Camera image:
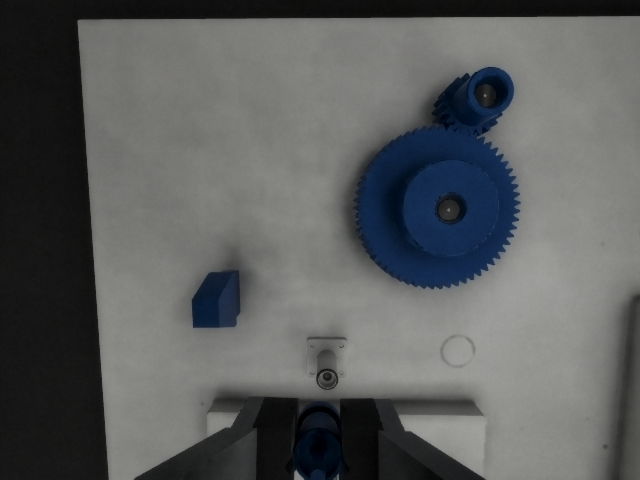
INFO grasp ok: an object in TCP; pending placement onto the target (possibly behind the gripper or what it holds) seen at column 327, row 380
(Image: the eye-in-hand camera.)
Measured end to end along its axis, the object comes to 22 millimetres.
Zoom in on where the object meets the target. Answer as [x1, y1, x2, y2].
[270, 320, 430, 480]
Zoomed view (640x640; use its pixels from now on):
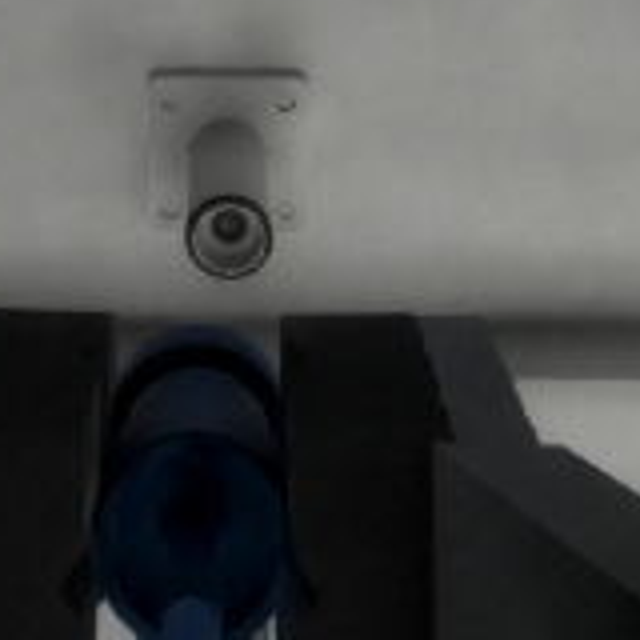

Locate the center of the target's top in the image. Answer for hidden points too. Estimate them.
(229, 240)

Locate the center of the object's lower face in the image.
(198, 418)

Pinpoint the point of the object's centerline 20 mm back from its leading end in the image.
(189, 597)

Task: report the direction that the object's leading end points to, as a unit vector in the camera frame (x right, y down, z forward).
[0.02, 0.13, 0.99]

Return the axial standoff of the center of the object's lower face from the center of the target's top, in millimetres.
17 mm

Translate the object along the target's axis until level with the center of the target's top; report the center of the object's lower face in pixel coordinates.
(201, 279)

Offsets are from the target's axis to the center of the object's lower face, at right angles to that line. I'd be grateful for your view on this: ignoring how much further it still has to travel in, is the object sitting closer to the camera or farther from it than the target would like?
farther

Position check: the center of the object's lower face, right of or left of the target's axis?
Left

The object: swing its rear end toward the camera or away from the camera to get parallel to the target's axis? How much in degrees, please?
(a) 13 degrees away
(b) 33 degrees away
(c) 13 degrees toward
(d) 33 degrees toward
a
